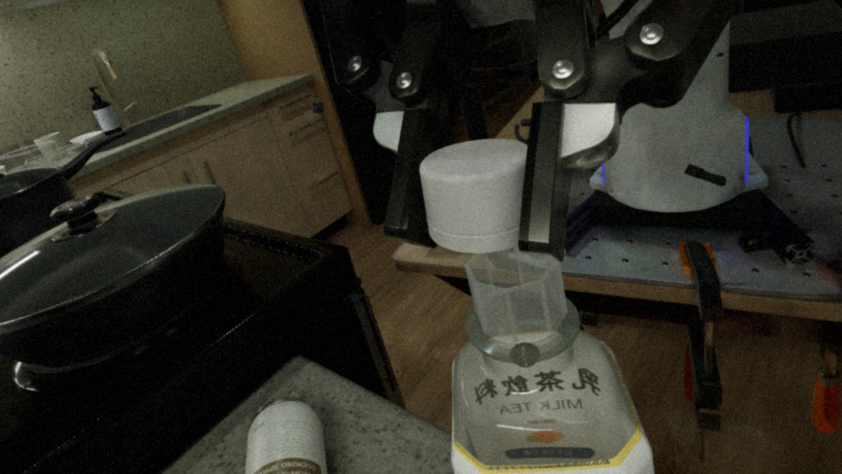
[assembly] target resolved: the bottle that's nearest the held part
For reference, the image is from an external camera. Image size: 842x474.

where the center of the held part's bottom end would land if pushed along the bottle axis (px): (490, 256)
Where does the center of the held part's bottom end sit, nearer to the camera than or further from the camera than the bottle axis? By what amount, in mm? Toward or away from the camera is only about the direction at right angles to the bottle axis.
further, 4.8 mm
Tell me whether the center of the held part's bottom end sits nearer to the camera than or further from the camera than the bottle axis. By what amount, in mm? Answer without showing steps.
further, 4.8 mm
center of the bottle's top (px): (510, 262)
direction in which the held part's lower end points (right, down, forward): [0.20, 0.89, 0.41]
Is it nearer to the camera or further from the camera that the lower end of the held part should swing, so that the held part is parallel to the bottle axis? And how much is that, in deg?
nearer, 1 deg
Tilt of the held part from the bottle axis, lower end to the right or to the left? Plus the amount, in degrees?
left, 3 deg
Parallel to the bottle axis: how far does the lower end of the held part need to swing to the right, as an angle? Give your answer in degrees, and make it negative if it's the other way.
3
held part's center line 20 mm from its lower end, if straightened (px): (471, 162)
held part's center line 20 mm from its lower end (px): (475, 162)
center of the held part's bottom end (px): (484, 226)
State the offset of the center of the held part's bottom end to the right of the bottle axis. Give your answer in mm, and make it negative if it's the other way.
-5.1
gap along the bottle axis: 10.3 mm
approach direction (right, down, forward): [0.25, 0.89, 0.39]
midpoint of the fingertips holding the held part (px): (471, 249)
